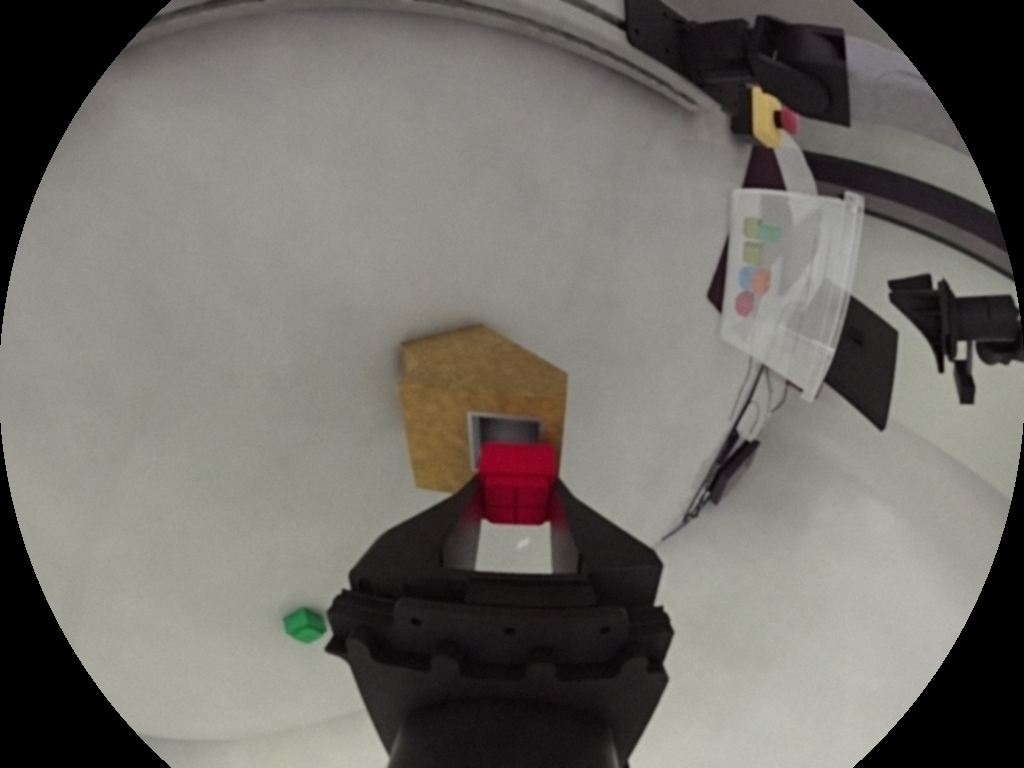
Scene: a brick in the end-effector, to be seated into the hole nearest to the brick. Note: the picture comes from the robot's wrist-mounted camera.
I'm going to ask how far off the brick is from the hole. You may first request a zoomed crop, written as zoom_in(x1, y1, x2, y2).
zoom_in(420, 340, 590, 510)
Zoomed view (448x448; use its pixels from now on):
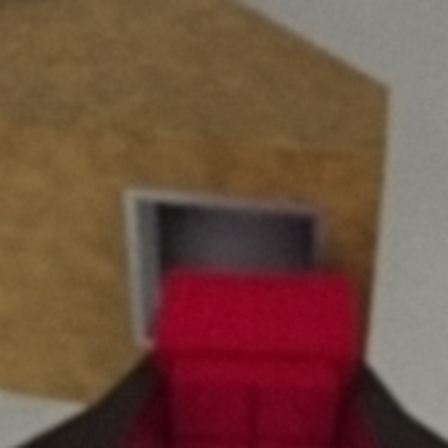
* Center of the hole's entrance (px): [224, 281]
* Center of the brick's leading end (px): [259, 341]
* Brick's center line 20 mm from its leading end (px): [254, 422]
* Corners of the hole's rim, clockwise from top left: [135, 198], [315, 214], [307, 356], [144, 339]
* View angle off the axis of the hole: 37°
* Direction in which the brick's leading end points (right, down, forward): [0.06, -0.48, 0.88]
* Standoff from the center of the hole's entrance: 9.5 mm
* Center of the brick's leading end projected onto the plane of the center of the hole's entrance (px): [266, 310]
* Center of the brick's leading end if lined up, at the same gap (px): [214, 311]

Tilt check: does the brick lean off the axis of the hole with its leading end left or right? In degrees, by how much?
Left, 6°

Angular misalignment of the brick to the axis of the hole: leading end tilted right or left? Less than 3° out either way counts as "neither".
Left

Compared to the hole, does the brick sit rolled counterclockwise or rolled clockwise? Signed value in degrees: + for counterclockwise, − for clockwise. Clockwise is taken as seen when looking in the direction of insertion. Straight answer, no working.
0

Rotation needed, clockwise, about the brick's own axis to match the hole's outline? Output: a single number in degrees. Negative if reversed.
0

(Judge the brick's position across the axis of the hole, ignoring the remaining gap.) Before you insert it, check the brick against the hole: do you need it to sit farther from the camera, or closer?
Closer

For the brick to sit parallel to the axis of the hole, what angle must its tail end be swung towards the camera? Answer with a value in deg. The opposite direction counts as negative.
2
